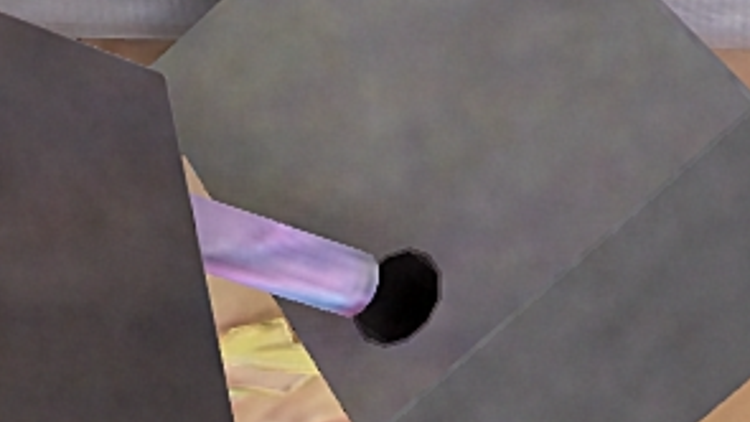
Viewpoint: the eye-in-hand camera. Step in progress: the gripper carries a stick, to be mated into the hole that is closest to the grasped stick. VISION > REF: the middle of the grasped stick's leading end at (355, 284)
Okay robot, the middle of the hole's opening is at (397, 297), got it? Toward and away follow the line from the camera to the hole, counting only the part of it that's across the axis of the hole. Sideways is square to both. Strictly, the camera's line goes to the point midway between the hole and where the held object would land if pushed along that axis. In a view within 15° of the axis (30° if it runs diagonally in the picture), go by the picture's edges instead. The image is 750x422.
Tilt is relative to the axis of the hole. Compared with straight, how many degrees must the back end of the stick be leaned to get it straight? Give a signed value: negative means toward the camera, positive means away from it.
-5°
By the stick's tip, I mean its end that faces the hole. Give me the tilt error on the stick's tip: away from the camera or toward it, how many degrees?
Toward the camera, 5°
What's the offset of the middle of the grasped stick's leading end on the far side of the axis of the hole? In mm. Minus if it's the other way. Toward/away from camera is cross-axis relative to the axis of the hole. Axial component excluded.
3
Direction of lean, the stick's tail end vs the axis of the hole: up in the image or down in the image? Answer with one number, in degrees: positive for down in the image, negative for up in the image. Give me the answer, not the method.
12
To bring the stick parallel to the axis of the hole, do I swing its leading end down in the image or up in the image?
Down
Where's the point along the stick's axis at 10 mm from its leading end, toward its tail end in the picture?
(275, 257)
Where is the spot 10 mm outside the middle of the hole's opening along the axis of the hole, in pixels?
(337, 253)
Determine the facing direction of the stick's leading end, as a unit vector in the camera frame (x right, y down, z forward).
[0.73, 0.29, 0.62]
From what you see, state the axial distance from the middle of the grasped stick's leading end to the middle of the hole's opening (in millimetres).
1
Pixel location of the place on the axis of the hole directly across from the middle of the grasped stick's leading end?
(388, 291)
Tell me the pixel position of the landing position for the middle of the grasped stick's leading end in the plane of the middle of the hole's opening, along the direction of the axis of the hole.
(363, 290)
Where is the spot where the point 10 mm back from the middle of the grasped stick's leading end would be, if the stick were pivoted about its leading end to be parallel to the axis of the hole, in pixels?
(294, 240)
